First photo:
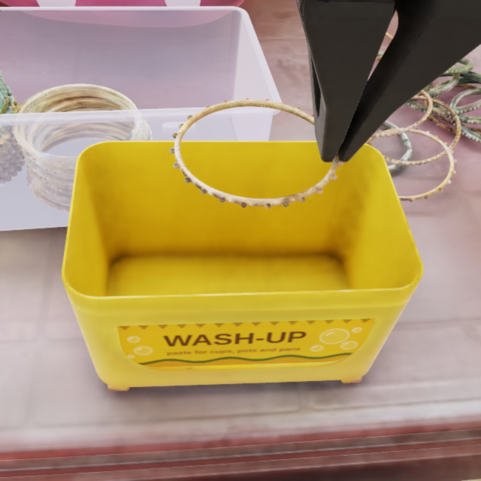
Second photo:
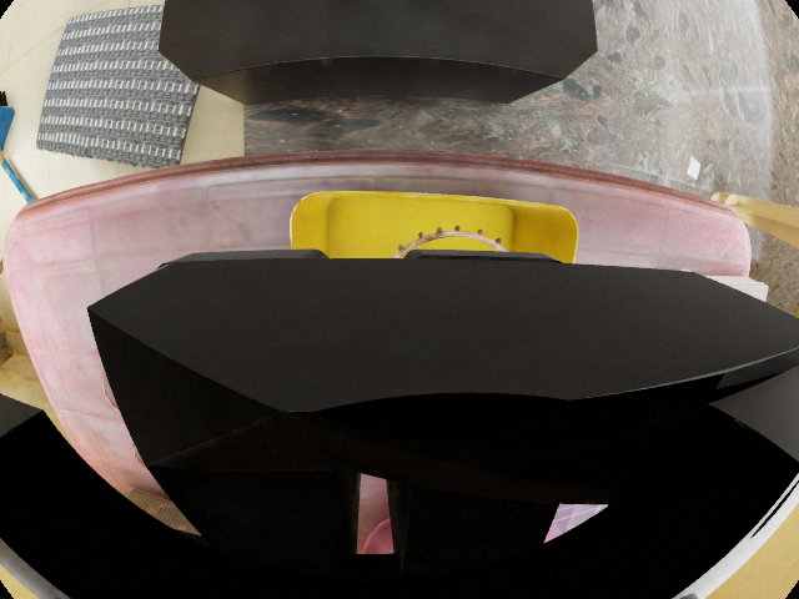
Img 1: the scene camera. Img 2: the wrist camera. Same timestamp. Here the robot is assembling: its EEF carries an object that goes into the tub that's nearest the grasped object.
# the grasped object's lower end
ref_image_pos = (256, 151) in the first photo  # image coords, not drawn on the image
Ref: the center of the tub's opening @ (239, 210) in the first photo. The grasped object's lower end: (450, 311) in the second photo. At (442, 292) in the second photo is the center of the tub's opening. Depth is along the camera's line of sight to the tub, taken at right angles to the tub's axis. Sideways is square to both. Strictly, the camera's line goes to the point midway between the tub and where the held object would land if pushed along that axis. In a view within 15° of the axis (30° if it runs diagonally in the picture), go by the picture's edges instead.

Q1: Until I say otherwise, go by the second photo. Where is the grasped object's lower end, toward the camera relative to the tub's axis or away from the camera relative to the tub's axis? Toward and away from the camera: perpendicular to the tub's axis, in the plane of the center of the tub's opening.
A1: Toward

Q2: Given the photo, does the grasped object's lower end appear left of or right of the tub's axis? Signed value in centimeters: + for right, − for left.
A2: -0.06

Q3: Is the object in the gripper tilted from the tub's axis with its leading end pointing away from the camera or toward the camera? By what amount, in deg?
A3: 1.0° toward

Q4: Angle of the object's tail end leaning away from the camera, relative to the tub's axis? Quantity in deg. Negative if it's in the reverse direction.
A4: 1.0
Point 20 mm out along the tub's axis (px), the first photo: (242, 170)
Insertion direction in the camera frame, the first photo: [-0.05, 0.68, 0.74]
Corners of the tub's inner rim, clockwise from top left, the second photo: (293, 194), (580, 212), (548, 366), (303, 370)
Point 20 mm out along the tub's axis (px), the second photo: (452, 310)
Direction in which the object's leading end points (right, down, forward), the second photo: [-0.07, -0.38, 0.92]
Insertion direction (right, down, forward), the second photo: [-0.07, -0.36, 0.93]
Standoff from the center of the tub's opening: 3.24 cm
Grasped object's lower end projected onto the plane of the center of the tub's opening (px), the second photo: (434, 281)
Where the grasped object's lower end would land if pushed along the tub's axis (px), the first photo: (250, 219)

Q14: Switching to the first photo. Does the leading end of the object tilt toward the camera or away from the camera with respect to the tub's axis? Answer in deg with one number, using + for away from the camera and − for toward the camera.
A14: -1.0

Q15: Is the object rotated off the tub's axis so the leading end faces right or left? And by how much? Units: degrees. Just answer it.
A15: 0.4° right
